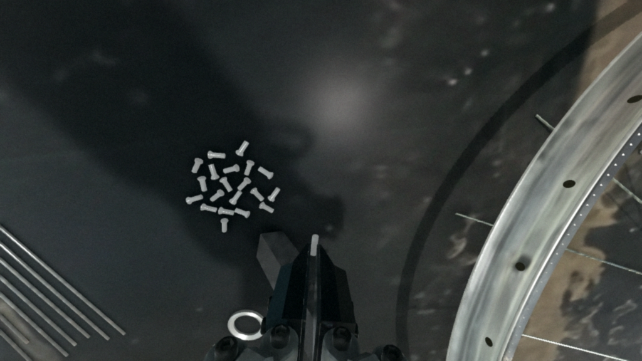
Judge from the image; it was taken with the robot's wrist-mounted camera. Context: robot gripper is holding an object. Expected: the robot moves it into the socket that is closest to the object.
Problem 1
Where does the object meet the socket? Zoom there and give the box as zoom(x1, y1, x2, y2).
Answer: zoom(250, 220, 350, 320)
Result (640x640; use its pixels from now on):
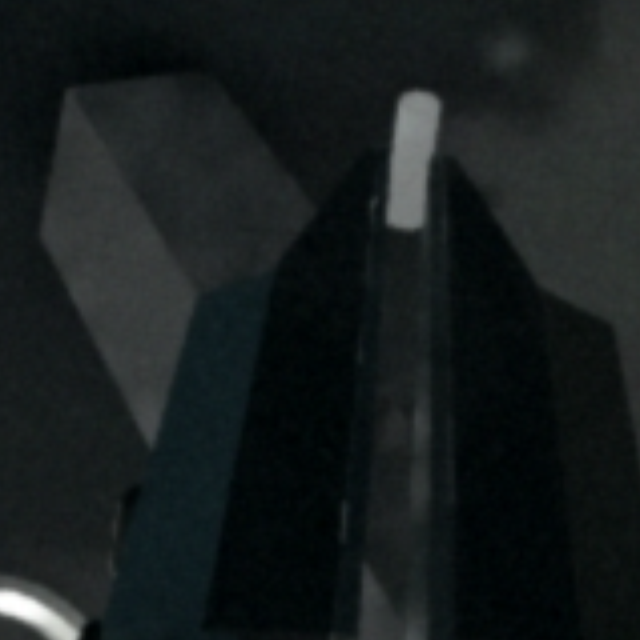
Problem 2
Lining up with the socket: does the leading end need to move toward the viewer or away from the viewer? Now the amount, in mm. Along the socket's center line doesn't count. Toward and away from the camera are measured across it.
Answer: 2.3 mm away
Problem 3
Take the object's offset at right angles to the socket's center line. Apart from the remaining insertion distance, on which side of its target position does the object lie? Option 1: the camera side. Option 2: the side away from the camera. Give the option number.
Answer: 1
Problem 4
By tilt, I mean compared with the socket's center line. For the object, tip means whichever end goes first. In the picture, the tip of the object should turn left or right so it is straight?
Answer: left
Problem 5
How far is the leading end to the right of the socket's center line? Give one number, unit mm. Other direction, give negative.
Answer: -2.1
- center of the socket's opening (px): [369, 421]
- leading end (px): [403, 215]
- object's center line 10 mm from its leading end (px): [416, 124]
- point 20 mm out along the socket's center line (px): [415, 256]
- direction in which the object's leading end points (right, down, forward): [-0.13, 0.94, 0.32]
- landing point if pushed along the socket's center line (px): [345, 432]
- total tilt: 6.7°
